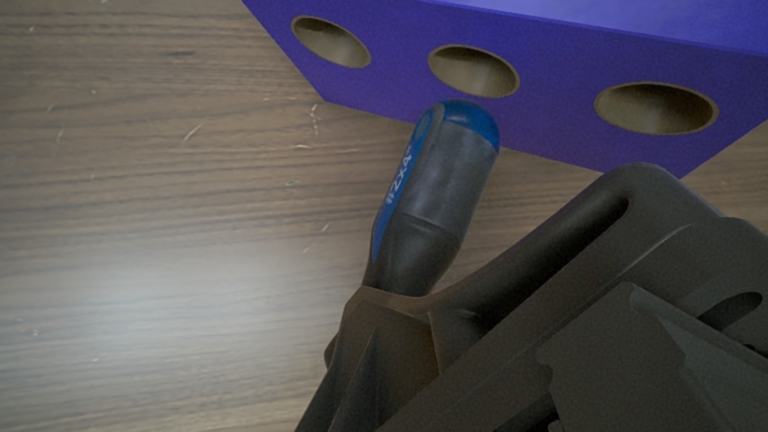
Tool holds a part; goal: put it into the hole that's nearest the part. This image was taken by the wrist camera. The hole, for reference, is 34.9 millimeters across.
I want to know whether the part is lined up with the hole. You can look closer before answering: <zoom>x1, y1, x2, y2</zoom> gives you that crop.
<zoom>350, 0, 710, 360</zoom>
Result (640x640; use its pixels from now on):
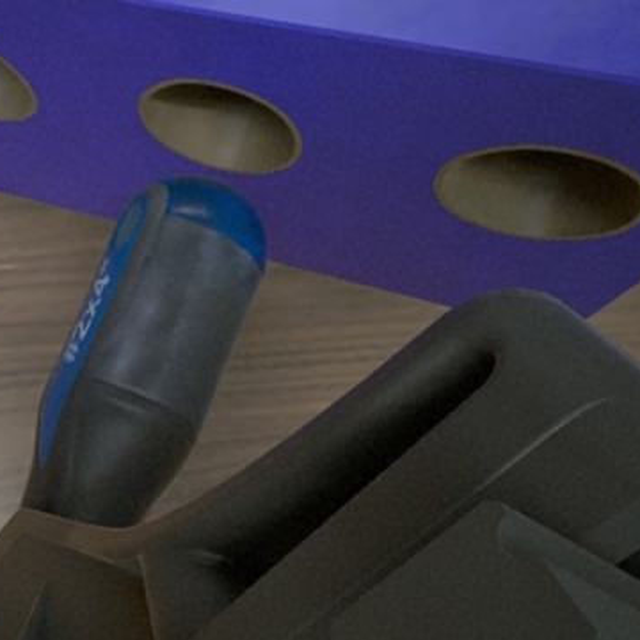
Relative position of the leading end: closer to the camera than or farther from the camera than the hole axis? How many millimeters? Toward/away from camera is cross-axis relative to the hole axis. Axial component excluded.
1 mm closer
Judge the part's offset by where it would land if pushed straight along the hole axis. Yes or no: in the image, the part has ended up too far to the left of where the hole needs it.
No
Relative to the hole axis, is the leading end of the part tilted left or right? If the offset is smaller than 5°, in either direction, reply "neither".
neither
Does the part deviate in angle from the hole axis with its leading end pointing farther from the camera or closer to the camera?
Farther
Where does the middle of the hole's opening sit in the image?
[218, 130]
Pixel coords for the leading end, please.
[213, 191]
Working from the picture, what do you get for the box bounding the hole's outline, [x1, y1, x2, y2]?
[144, 83, 294, 171]
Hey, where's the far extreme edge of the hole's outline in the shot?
[206, 163]
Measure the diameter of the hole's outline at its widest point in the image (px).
157
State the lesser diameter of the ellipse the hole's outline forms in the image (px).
77
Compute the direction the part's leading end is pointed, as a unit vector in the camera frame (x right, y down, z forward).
[0.39, -0.91, 0.16]
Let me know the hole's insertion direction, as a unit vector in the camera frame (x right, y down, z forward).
[0.35, -0.93, 0.11]
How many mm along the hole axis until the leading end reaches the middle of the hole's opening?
14 mm
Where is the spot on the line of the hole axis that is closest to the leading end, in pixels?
[197, 187]
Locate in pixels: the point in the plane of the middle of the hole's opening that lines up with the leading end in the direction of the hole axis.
[234, 134]
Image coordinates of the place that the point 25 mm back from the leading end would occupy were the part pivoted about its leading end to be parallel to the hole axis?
[176, 294]
